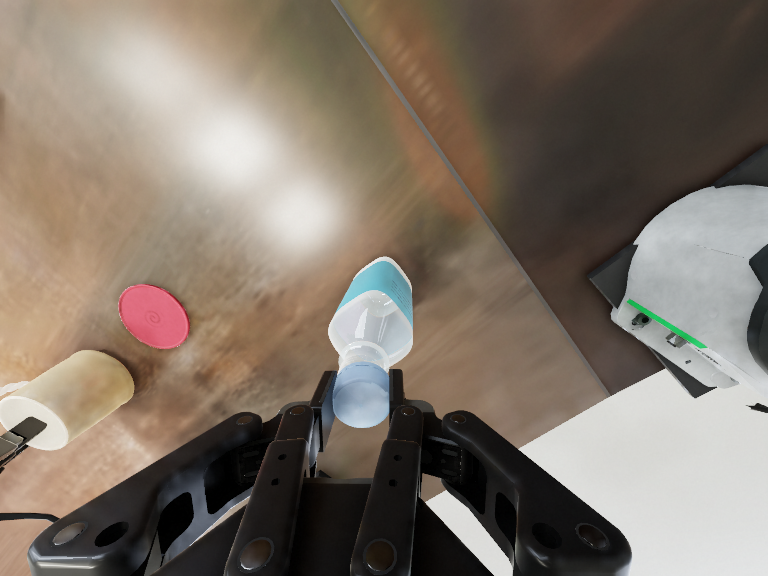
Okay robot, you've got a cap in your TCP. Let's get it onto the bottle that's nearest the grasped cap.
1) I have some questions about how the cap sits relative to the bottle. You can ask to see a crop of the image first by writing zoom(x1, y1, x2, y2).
zoom(310, 320, 420, 430)
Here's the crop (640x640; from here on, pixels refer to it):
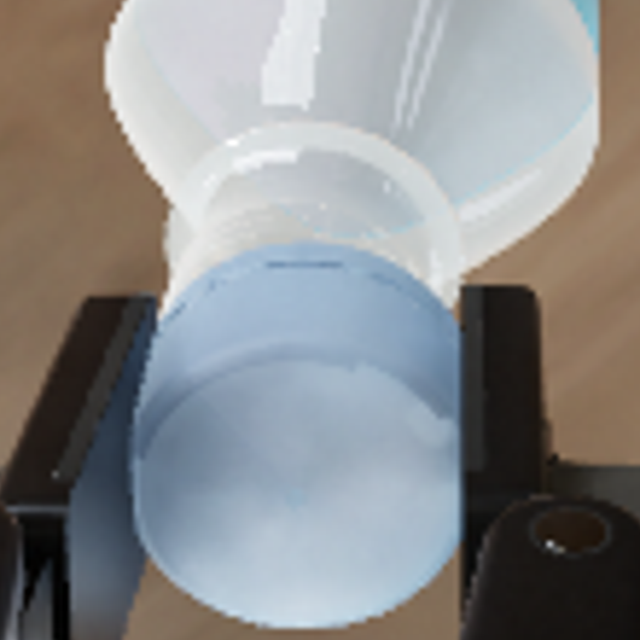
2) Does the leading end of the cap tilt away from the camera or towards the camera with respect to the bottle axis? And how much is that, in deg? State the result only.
5 degrees away
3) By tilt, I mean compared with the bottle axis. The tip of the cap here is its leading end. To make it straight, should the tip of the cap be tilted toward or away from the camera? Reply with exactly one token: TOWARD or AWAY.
TOWARD
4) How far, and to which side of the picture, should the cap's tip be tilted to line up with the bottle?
4° to the right
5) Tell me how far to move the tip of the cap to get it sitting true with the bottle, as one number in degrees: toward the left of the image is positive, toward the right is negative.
-4°
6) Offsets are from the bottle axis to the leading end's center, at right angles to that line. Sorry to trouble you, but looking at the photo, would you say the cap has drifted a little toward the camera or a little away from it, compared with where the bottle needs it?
toward
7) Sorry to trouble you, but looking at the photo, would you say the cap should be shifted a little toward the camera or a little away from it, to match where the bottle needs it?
away
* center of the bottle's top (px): [290, 352]
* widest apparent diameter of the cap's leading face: 328 px
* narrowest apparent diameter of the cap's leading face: 277 px
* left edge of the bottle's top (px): [157, 322]
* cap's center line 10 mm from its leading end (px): [302, 450]
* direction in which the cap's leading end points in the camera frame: [0.00, -0.31, 0.95]
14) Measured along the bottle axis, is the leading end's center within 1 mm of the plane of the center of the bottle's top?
no
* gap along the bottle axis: 7.5 mm
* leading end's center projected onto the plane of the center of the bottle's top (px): [321, 330]
